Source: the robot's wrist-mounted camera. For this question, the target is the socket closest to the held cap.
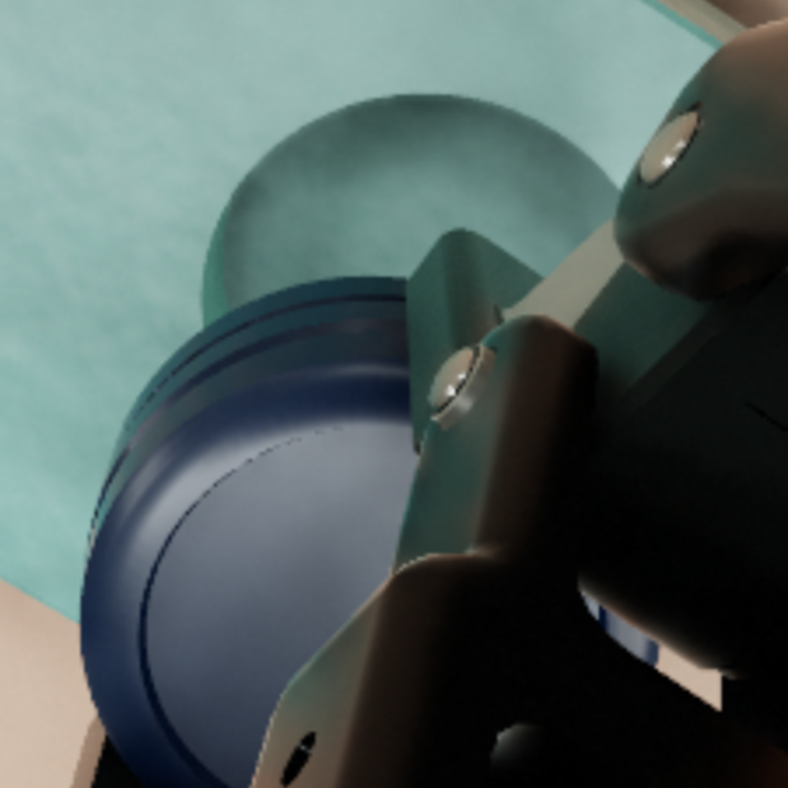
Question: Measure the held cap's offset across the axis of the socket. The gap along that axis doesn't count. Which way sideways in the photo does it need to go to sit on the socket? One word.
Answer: right
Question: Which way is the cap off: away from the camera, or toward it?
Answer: away
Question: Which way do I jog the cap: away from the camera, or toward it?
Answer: toward
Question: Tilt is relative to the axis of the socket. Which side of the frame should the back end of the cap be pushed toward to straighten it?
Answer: Left
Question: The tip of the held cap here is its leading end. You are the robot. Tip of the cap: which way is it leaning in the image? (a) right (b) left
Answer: b
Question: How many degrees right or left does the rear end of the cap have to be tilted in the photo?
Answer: 7° left.
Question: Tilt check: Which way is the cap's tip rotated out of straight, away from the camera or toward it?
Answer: The tip is rotated 4° away from the camera.
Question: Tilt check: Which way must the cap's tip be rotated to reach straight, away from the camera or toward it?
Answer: The tip must be rotated 4° toward the camera.
